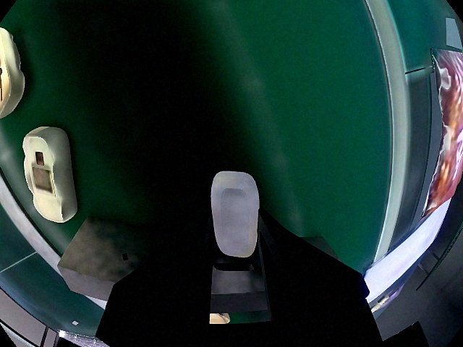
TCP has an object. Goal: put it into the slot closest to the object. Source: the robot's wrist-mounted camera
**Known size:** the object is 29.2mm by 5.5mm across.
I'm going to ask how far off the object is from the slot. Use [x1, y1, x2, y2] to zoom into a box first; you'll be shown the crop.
[180, 150, 340, 310]
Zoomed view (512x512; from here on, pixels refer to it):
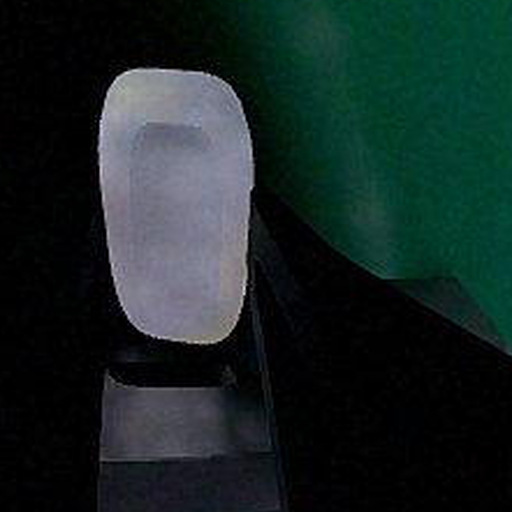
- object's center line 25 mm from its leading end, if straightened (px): (207, 256)
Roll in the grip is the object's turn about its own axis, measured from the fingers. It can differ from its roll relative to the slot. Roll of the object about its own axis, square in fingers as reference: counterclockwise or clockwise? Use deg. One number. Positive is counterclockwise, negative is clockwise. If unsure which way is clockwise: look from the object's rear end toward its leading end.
-13
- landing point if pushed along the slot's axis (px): (170, 356)
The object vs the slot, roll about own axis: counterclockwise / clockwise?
clockwise
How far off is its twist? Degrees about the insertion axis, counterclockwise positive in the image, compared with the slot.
-22
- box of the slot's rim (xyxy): [106, 362, 235, 387]
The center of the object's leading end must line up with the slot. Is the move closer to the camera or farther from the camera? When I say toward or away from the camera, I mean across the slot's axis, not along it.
closer
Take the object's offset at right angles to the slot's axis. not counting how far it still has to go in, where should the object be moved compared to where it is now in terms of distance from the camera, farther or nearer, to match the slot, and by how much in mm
nearer, 5.6 mm
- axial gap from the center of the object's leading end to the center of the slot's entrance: 7.6 mm
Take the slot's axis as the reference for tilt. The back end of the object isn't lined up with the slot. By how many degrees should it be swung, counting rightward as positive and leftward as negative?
+12°
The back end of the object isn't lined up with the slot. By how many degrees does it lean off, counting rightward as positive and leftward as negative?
-12°
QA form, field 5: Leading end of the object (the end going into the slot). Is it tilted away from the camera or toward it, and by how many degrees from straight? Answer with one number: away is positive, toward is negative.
12°
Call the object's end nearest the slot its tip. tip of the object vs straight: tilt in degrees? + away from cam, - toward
+12°
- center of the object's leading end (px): (178, 336)
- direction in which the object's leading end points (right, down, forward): [0.03, 0.87, 0.49]
